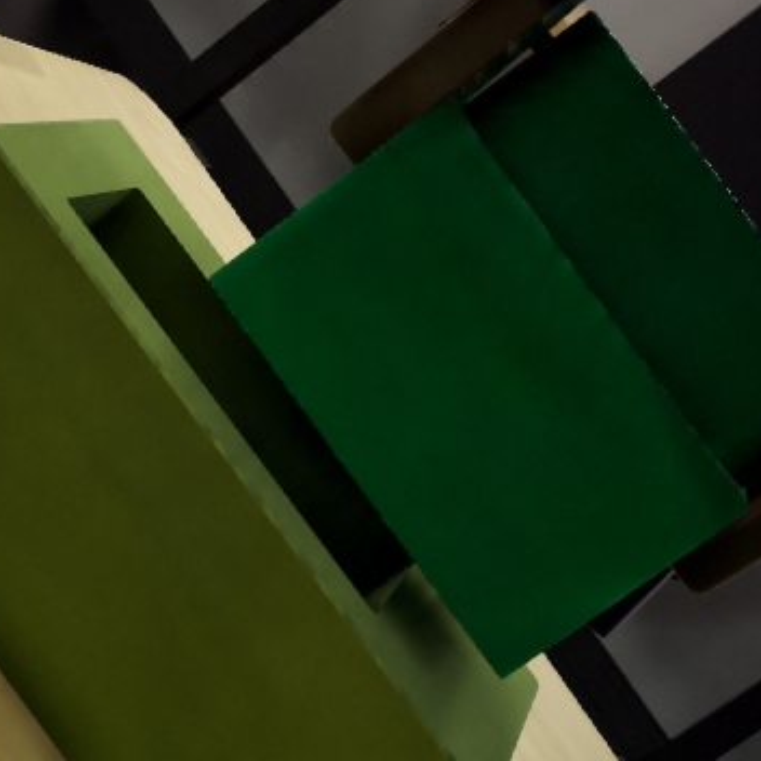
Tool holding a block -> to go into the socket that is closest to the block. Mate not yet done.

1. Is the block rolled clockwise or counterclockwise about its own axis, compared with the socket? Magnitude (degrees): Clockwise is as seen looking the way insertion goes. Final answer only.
1° counterclockwise
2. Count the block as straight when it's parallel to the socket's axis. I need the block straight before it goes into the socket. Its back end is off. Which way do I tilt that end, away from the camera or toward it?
Toward the camera.
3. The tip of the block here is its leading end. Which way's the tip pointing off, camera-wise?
Toward the camera.
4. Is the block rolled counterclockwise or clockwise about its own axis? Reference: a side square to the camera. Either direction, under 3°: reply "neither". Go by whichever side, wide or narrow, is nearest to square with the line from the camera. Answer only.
neither
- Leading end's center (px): (370, 461)
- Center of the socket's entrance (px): (249, 388)
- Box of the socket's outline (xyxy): [65, 187, 417, 615]
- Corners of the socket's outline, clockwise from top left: (65, 198), (138, 187), (417, 560), (375, 615)
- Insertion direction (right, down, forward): [-0.77, 0.59, 0.25]
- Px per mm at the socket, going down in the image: 7.5
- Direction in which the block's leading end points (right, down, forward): [-0.78, 0.58, 0.21]
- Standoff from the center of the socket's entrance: 7.4 mm
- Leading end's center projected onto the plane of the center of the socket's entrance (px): (326, 493)
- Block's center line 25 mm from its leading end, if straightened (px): (520, 350)
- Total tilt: 2°
